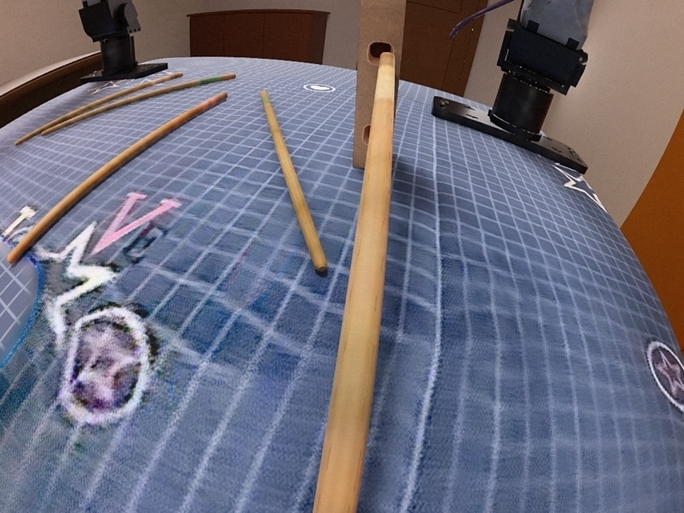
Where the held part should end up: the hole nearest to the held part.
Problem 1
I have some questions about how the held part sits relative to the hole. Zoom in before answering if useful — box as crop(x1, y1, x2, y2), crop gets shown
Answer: crop(320, 0, 420, 100)
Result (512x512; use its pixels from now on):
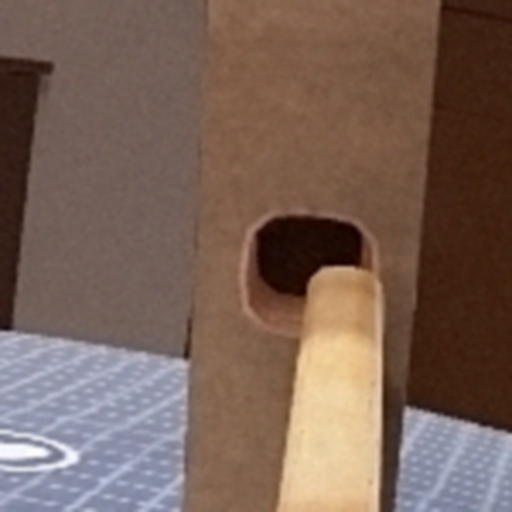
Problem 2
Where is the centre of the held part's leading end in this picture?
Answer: (345, 291)
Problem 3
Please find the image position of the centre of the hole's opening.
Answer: (309, 274)
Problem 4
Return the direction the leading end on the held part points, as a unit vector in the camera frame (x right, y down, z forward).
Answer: [0.14, -0.82, 0.55]
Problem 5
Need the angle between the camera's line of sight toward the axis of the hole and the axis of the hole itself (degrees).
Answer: 6°
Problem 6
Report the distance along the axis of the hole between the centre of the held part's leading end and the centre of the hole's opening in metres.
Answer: Unclear from nearly end-on: about 0.013 to 0.032 m. A side view would help.
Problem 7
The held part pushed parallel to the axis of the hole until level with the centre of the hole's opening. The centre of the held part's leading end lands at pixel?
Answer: (342, 275)
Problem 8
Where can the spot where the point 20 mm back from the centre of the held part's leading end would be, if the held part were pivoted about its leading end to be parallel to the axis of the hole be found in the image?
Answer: (350, 317)
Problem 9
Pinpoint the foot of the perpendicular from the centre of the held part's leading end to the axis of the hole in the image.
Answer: (309, 291)
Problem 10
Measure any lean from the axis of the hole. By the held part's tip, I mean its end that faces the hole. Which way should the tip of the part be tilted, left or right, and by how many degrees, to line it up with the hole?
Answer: Left, 2 degrees
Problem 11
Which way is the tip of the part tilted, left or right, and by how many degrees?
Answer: Right, 2 degrees
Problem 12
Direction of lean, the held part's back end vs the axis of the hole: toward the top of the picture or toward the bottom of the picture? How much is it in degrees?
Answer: down, 13°
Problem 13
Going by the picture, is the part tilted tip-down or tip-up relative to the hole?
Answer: tip-up
